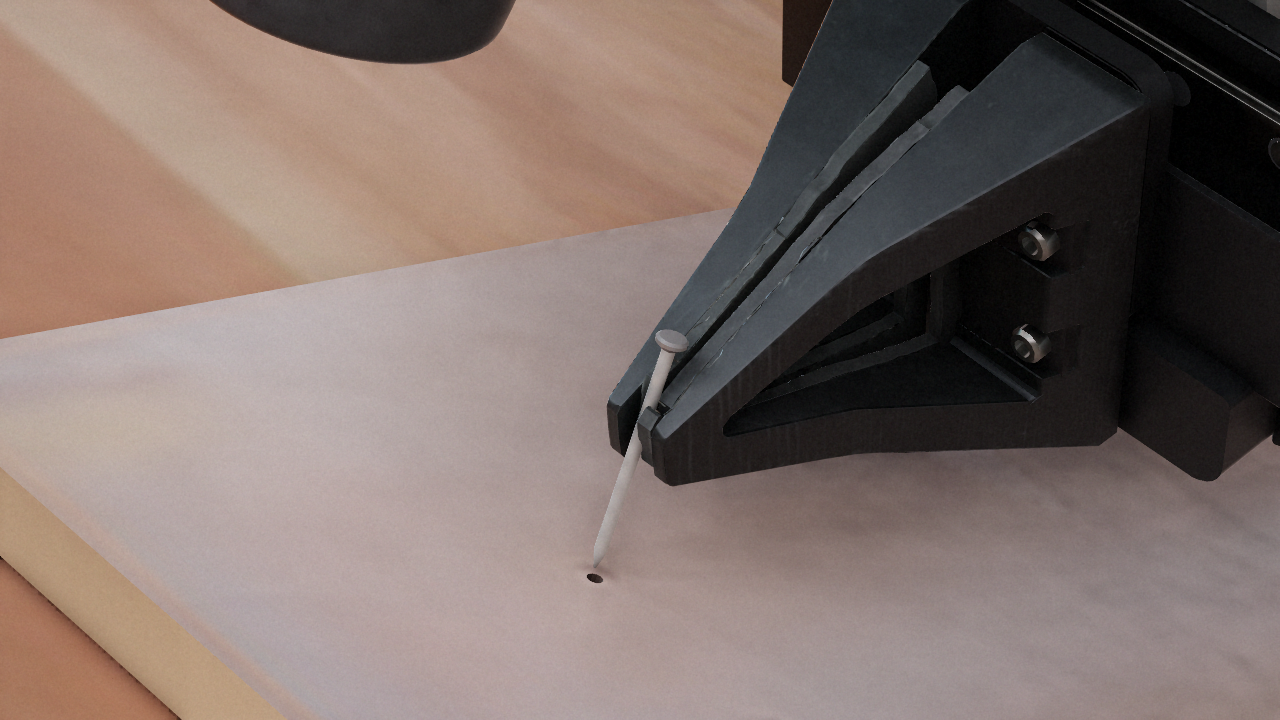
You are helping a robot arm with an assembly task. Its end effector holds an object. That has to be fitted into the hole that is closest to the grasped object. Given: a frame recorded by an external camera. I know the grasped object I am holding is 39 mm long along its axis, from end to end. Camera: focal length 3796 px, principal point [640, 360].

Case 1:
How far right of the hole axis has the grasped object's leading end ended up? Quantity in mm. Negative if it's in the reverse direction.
-0.5
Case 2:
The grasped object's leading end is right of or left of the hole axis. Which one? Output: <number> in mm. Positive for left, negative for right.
0.5
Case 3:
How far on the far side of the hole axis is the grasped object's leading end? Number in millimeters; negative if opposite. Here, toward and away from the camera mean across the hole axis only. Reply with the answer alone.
2.2
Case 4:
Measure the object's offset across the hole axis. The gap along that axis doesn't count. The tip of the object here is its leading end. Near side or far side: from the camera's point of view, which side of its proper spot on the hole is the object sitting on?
Far side
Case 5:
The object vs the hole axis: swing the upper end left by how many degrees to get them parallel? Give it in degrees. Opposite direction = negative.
0
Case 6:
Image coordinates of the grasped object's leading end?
[594, 567]
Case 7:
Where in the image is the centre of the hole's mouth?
[594, 578]
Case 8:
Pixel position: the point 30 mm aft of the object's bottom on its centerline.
[655, 388]
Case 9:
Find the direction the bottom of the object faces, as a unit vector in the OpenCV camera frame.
[-0.29, 0.85, 0.45]
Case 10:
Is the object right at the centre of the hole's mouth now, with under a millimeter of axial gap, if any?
Yes
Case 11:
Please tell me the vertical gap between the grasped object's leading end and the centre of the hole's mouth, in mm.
0.5 mm
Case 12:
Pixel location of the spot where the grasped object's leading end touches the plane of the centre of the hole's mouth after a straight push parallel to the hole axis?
[593, 569]
